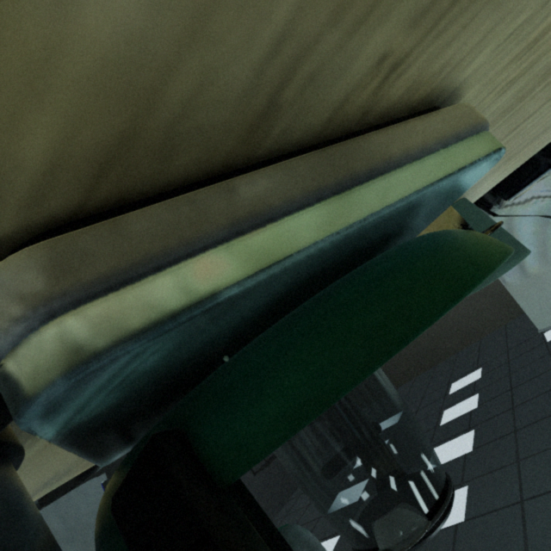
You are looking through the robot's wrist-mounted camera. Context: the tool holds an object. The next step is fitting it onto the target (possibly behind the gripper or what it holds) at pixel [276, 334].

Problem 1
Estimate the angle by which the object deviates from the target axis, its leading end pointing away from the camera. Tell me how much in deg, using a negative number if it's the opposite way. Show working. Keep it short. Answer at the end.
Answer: If it were straight, the object would be seen about 87° from end-on
It's seen about 84° from end-on
Its rear end leans 87 - 84 = 3° nearer to the camera, so its leading end points further from the camera
=> 3

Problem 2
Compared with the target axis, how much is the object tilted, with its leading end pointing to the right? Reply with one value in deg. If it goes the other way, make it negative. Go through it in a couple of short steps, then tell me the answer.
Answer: Leading end at [286, 353]
20 mm back along its center line: [314, 391]
If it were straight, that would be at [314, 391]
The difference has a component of 1.0 px to the right
At about 2.34 px/mm, that's 1.0 / 2.34 = 0.4 mm
Its rear end leans asin(0.4 / 20) = 1° that way, so its leading end points to the left
=> -1
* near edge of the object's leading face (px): [265, 325]
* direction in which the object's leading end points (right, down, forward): [-0.59, -0.75, 0.29]
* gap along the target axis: 6.9 mm
